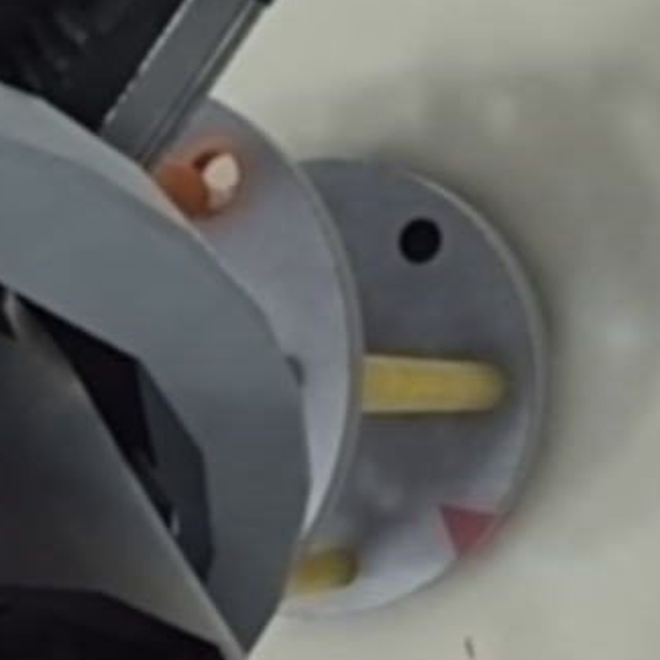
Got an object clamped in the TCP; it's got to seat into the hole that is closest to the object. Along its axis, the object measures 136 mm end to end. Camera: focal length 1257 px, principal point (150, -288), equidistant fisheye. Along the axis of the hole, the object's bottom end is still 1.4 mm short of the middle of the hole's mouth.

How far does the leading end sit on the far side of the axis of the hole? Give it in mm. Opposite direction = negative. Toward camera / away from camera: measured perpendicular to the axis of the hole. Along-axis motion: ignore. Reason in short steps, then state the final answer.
Leading end at (193, 198), hole at (210, 179)
Gap along the axis ≈ 1.4 mm
Pushed straight in, it lands at (197, 199)
Its miss has a component of 6.7 px away from the camera
Scale that way ≈ 4.0 px/mm
Offset = 6.7 / 4.0 = 1.7 mm
Answer: 1.7
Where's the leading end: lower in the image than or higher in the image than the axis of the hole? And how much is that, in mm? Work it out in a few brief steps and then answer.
Leading end at (193, 198), hole at (210, 179)
Gap along the axis ≈ 1.4 mm
Pushed straight in, it lands at (197, 199)
Its miss has a component of 23.4 px down in the image
Scale that way ≈ 4.81 px/mm
Offset = 23.4 / 4.81 = 4.9 mm
Answer: lower, 4.9 mm
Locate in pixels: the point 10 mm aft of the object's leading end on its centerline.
(165, 189)
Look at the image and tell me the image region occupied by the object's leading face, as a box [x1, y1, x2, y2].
[173, 175, 213, 221]
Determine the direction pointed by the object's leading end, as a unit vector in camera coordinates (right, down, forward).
[0.57, 0.46, 0.68]
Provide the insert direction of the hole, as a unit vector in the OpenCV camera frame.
[0.58, 0.46, 0.67]
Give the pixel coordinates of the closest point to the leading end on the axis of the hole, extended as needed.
(207, 177)
